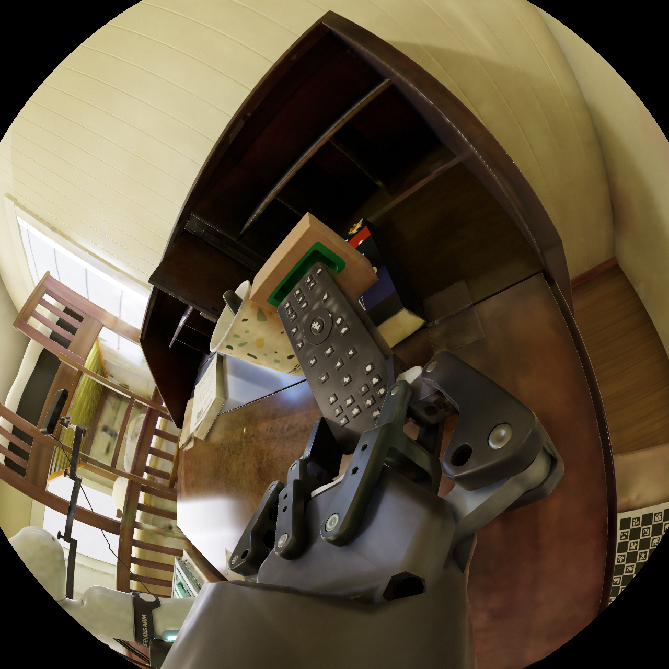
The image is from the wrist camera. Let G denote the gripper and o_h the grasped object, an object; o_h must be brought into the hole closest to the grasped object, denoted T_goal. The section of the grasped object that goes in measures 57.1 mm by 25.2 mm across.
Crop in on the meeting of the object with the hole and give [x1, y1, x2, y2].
[140, 190, 430, 480]
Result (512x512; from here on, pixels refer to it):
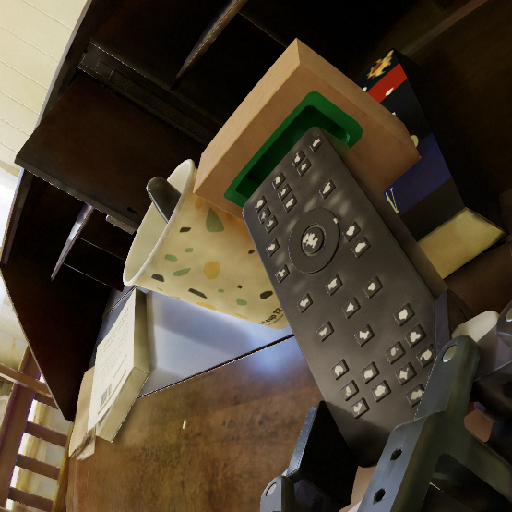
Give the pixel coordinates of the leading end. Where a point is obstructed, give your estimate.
(292, 174)
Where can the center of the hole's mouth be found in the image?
(291, 163)
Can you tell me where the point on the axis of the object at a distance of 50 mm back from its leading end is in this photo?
(334, 250)
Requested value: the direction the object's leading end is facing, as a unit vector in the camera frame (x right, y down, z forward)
[-0.42, -0.73, 0.55]
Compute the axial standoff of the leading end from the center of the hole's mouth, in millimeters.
10 mm
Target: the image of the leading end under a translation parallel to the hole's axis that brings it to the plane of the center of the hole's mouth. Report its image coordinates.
(291, 163)
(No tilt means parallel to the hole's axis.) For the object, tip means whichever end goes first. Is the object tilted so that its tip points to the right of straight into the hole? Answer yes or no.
no
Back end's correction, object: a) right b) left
b
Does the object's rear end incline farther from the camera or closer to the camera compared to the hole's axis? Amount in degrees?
Farther, 9 deg
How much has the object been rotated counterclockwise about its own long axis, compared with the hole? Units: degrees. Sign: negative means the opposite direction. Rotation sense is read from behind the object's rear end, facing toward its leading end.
-2
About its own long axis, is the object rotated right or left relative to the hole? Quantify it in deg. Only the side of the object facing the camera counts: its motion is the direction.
Right, 2 deg
